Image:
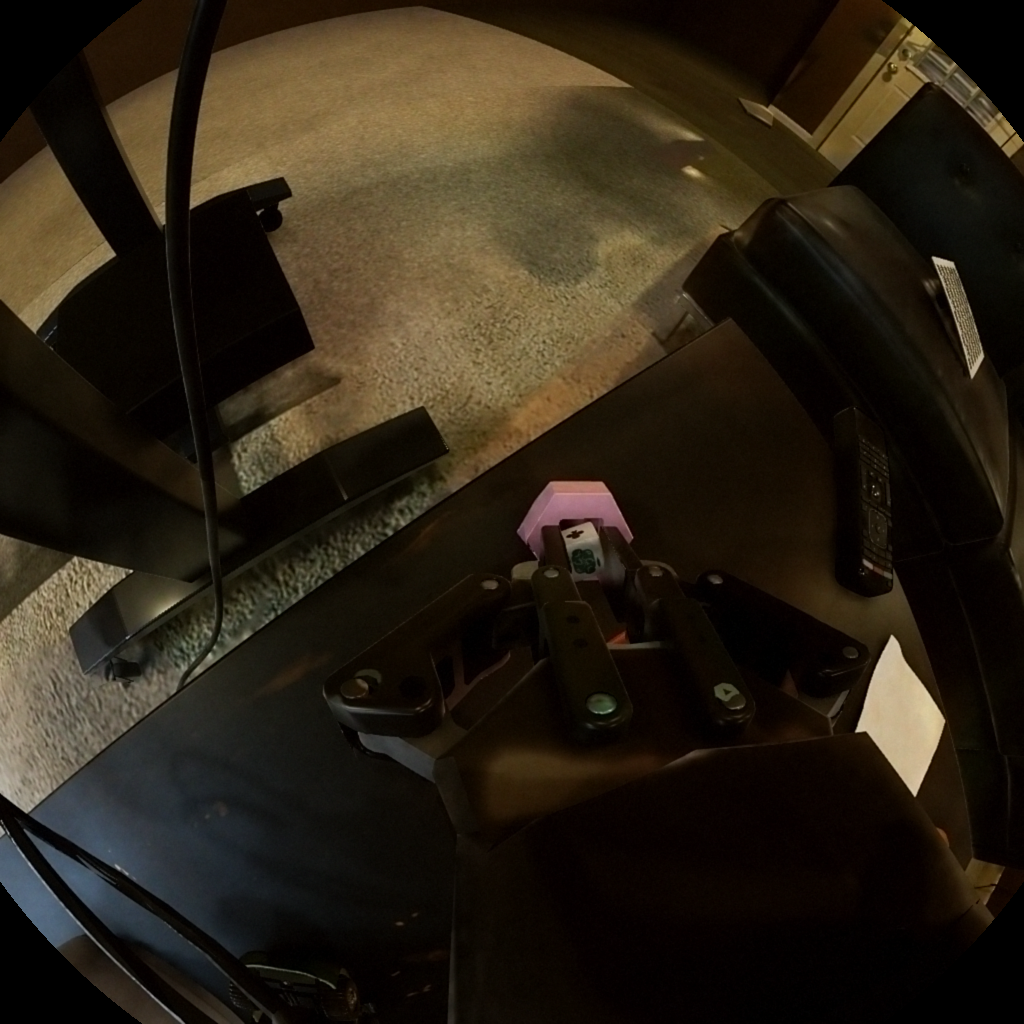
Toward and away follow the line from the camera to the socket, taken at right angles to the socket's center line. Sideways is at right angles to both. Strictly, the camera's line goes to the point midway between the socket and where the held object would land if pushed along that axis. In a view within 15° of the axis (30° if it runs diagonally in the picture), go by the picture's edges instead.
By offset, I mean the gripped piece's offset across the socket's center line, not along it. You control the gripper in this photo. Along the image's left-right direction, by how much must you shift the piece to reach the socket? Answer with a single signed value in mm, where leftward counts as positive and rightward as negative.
-2.0 mm
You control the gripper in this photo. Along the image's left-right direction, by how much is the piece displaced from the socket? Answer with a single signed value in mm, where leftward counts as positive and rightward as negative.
+2.0 mm
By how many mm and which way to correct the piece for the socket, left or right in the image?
2.0 mm right
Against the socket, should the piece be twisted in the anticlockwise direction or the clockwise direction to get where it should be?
clockwise
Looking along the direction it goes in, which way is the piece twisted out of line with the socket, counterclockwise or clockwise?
It's twisted 18° counterclockwise out of line.
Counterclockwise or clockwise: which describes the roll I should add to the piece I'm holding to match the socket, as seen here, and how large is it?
Clockwise, 18°.
